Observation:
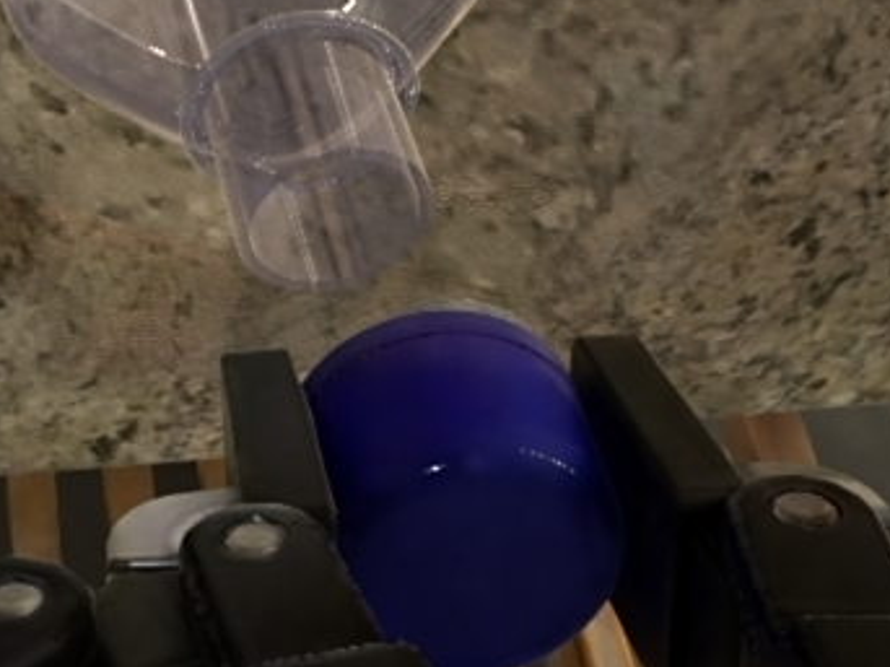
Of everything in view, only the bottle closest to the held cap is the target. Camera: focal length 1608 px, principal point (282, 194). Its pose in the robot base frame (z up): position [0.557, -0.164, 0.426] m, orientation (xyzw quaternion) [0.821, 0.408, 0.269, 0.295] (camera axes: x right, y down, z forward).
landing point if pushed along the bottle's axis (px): (347, 179)
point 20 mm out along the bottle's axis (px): (374, 347)
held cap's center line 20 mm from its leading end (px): (468, 565)

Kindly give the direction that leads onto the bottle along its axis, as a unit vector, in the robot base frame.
[0.00, 0.00, -1.00]

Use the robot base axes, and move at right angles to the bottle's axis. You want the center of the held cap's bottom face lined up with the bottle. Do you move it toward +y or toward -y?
-y

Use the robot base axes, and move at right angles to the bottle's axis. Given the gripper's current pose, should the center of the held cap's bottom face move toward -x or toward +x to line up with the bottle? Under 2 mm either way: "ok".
+x
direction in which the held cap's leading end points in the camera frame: [-0.10, -0.50, 0.86]

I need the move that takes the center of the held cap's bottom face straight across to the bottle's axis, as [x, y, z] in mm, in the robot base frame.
[5.4, -5.0, 0.0]
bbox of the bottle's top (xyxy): [235, 148, 433, 291]
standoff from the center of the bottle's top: 38 mm

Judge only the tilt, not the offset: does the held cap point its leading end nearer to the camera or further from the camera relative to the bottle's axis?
further
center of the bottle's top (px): (335, 222)

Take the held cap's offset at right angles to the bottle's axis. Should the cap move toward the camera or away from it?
away

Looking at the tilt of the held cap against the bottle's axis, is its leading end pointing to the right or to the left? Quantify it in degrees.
right, 2°

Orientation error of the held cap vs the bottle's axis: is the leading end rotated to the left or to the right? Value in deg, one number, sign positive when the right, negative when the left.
2
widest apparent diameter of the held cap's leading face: 298 px
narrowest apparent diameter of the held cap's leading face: 230 px
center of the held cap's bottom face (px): (430, 431)
